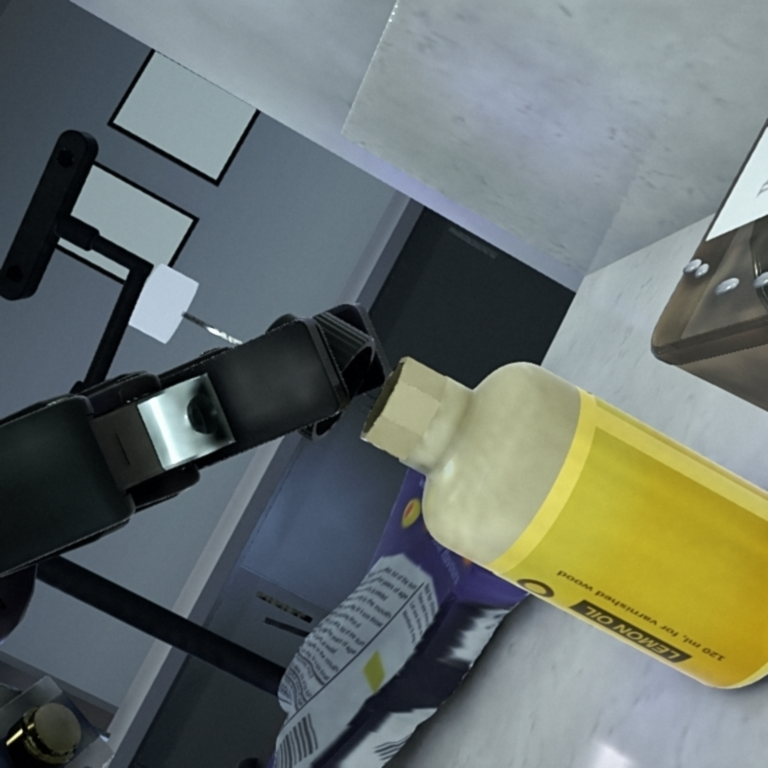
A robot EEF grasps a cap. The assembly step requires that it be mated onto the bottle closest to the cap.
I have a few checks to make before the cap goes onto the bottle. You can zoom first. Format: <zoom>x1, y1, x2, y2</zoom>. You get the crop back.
<zoom>240, 300, 470, 530</zoom>
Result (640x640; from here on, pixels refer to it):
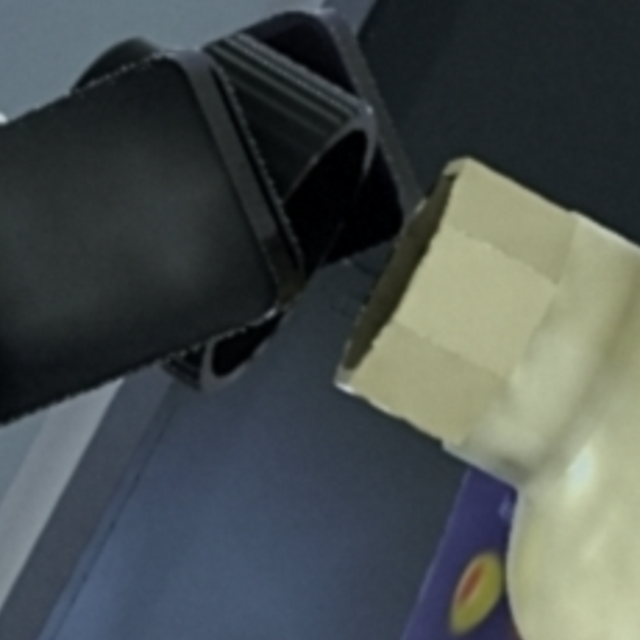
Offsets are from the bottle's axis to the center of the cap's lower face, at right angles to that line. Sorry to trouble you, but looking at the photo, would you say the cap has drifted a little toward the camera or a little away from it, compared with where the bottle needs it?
away
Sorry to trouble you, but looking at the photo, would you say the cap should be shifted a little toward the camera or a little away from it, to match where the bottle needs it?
toward
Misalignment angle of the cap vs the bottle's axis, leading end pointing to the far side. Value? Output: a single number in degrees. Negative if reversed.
-18
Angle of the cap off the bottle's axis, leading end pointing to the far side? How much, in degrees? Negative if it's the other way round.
-18
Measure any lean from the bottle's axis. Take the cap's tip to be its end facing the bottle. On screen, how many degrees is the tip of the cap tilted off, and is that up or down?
2°, down
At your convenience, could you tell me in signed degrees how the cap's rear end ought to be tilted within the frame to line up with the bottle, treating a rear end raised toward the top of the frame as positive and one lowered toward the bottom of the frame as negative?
-2°
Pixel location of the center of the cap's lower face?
(291, 253)
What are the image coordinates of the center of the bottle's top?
(398, 271)
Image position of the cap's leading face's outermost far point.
(320, 270)
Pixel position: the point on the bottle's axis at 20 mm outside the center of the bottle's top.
(180, 153)
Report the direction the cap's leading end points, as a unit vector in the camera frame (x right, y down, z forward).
[0.85, 0.50, -0.18]
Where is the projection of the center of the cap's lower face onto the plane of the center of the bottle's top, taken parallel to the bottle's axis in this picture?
(376, 299)
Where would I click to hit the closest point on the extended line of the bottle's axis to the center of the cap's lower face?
(312, 224)
